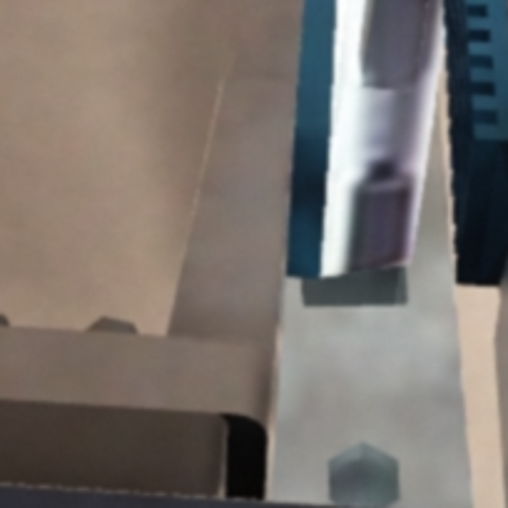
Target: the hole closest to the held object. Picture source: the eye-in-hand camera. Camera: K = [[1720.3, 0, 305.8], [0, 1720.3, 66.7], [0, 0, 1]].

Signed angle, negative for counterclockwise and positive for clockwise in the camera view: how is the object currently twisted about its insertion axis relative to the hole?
-8.6°
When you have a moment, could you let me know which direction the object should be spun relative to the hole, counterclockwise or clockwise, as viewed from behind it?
Clockwise
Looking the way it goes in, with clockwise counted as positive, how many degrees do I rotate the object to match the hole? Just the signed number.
+8.6
